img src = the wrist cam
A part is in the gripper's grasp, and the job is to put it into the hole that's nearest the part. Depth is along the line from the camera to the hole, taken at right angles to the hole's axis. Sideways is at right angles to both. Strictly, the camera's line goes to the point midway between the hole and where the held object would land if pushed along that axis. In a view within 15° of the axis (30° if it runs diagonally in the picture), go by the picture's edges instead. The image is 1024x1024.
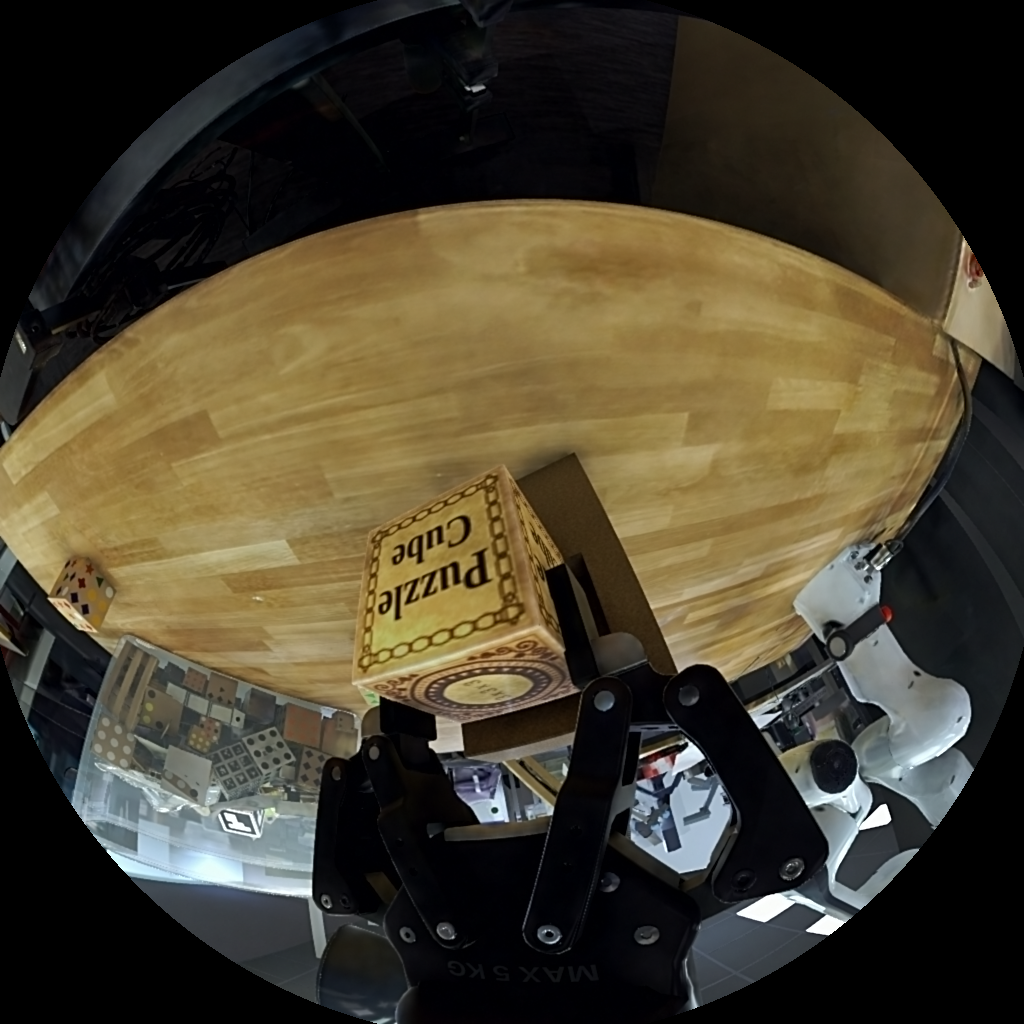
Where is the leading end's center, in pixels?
(513, 638)

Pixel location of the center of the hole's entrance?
(536, 633)

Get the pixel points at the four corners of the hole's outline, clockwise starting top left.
(470, 599), (581, 551), (625, 674), (484, 719)

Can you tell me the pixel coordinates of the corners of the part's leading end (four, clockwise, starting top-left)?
(450, 601), (562, 555), (601, 684), (460, 724)

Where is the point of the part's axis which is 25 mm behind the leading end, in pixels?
(483, 613)

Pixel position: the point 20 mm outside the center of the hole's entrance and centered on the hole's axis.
(516, 614)

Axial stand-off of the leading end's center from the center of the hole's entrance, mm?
11 mm

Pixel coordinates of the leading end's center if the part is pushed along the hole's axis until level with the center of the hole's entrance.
(524, 647)

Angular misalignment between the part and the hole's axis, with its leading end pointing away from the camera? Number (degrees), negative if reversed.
+0.8

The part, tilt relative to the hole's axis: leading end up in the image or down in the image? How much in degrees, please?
Up, 0.2°
